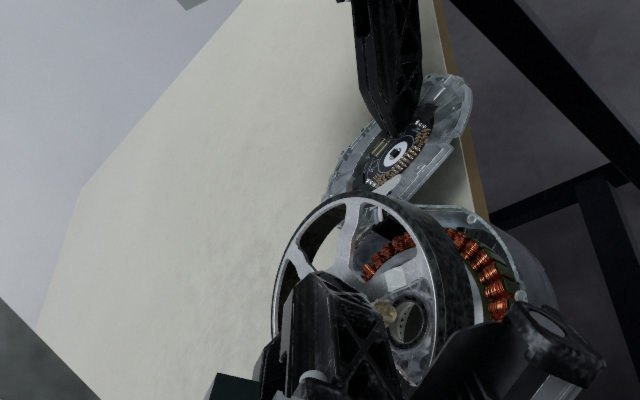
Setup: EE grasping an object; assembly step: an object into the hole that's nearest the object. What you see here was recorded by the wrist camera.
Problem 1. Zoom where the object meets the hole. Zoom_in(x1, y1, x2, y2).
zoom_in(340, 260, 450, 370)
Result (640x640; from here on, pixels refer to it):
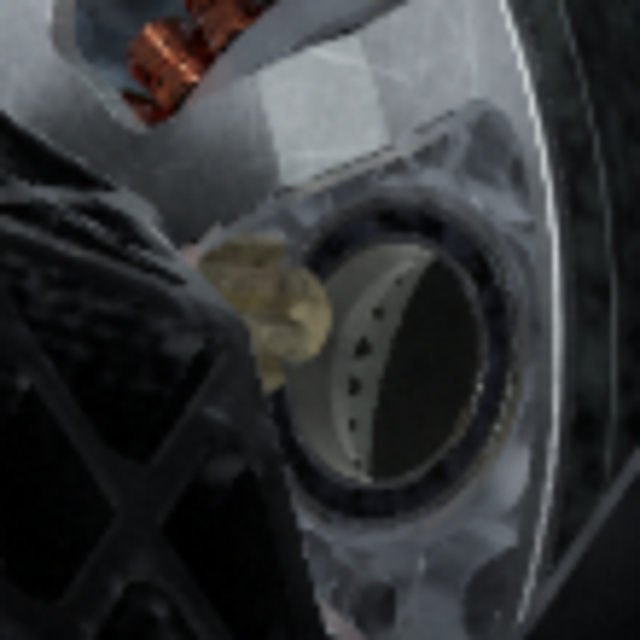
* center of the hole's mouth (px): (381, 360)
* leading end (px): (295, 314)
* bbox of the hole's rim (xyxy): [292, 243, 476, 480]
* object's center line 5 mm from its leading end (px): (243, 311)
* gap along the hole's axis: 2.3 mm
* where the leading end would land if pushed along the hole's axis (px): (318, 322)
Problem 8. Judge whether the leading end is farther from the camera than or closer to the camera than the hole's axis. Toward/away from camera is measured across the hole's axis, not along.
farther
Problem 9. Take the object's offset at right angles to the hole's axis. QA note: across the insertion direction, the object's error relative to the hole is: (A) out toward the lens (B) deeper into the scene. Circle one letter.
B
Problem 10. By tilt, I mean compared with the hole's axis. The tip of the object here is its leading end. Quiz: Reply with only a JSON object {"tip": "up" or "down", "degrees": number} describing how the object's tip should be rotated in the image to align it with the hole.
{"tip": "down", "degrees": 11}
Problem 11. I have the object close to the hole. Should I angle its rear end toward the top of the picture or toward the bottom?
Top
